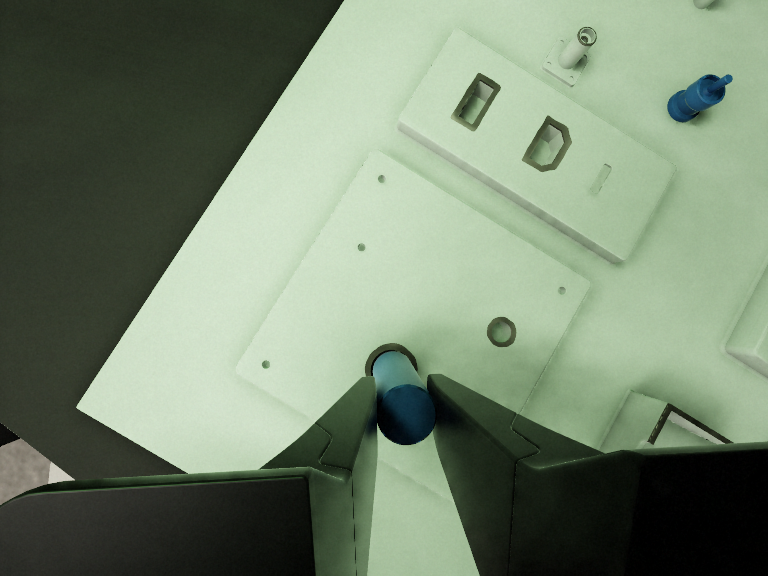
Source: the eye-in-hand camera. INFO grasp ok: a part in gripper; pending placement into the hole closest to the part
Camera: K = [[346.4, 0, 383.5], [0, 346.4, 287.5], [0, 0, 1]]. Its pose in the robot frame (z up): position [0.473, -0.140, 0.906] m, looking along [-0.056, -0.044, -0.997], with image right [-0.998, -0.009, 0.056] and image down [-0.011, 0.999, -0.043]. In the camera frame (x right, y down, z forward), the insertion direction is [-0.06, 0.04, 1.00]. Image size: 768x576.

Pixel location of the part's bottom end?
[392, 370]

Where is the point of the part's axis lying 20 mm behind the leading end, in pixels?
[397, 384]

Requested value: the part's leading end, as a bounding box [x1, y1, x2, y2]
[372, 351, 412, 390]

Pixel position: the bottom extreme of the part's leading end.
[392, 390]

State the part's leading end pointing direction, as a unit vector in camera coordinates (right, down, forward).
[-0.05, 0.01, 1.00]

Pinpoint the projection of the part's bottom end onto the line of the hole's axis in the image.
[391, 372]

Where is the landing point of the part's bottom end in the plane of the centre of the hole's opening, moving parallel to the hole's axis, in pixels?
[392, 369]

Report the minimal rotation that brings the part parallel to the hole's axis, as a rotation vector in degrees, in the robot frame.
[2, 0, 0]

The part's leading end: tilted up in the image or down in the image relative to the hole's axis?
up

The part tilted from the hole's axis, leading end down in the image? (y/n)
no
